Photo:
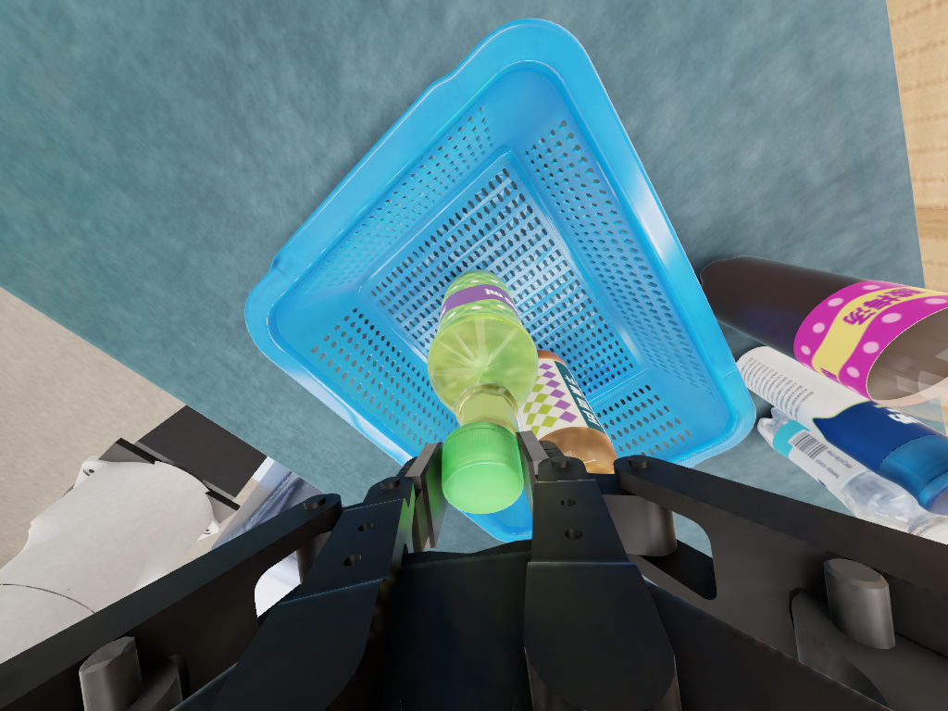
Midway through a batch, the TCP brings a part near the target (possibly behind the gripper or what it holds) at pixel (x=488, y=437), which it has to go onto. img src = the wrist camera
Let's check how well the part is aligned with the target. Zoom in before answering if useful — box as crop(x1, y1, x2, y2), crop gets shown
crop(420, 390, 560, 530)
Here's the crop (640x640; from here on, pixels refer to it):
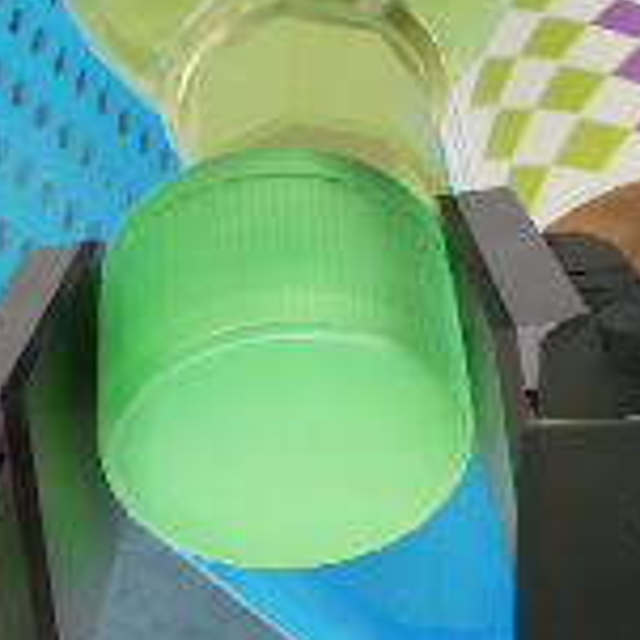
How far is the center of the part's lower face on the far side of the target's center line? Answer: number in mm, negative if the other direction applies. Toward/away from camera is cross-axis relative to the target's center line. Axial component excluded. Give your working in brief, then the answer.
Leading end at [275, 279], target at [314, 218]
Gap along the axis ≈ 6.6 mm
Pushed straight on, it lands at [273, 227]
Its miss has a component of 5.8 px away from the camera
Scale that way ≈ 8.25 px/mm
Offset = 5.8 / 8.25 = 0.7 mm
Answer: +0.7
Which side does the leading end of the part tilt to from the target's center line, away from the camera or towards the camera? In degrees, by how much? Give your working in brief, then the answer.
If it were straight, the part would be seen about 45° from end-on
It's seen about 46° from end-on
Its tail end leans 46 - 45 = 1° away from the camera, so its leading end points towards the camera
Answer: Towards, 1°
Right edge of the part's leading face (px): [448, 267]
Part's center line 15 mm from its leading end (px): [284, 420]
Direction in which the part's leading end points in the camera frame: [-0.03, -0.47, 0.88]
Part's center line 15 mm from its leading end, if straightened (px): [281, 418]
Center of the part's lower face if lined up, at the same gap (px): [318, 270]
